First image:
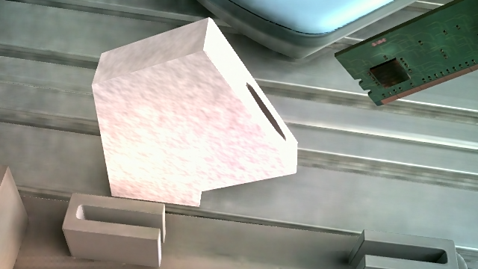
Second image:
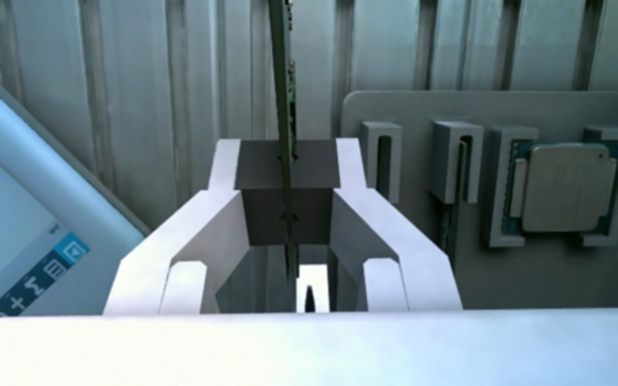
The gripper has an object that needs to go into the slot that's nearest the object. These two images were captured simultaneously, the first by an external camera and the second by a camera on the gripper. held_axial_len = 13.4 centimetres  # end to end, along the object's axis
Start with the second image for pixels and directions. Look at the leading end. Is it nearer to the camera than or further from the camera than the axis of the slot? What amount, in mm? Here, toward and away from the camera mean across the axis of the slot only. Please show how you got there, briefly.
The second image: leading end at (294, 274), slot at (310, 322)
The first image: leading end at (356, 81), slot at (267, 113)
Let g be the gap along the axis, d the offset away from the second image's camera, and s the offset to the right in the second image
s ≈ -6.1 mm
In the second image it looks 16.1 mm out along the axis: 0.45 g + 0.89 d + 0.03 s = 16.1
In the first image it looks 32.7 mm out along the axis: 0.93 g + 0.26 d - 0.25 s = 32.7
Solving: g = 33.1 mm, d = 1.6 mm
So: 1.6 mm further
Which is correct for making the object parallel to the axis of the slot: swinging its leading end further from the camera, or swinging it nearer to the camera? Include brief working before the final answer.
If it were straight, the object would be seen about 33° from end-on
It's seen about 22° from end-on
Its tail end leans 33 - 22 = 11° nearer to the camera, so its leading end points further from the camera
So: nearer
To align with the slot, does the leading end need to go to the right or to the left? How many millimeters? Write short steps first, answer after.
Leading end at (294, 274), slot at (310, 322)
Gap along the axis ≈ 33.1 mm
Pushed straight in, it lands at (295, 318)
Its miss has a component of 14.7 px to the left
Scale that way ≈ 2.42 px/mm
Offset = 14.7 / 2.42 = 6.1 mm
So: 6.1 mm right
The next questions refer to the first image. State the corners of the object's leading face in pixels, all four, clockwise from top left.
(334, 53), (377, 103), (377, 106), (334, 56)
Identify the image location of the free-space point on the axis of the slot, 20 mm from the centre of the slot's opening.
(319, 100)
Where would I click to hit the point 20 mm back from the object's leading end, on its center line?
(411, 59)
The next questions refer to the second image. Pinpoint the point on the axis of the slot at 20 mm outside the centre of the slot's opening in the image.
(311, 297)
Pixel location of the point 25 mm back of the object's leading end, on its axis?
(293, 243)
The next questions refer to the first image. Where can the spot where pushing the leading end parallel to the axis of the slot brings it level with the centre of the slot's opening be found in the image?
(270, 103)
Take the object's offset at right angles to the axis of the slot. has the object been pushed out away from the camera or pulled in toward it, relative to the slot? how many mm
pushed out away from the camera, 5.3 mm
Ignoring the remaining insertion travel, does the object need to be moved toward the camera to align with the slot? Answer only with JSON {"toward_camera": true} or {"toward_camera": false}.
{"toward_camera": true}
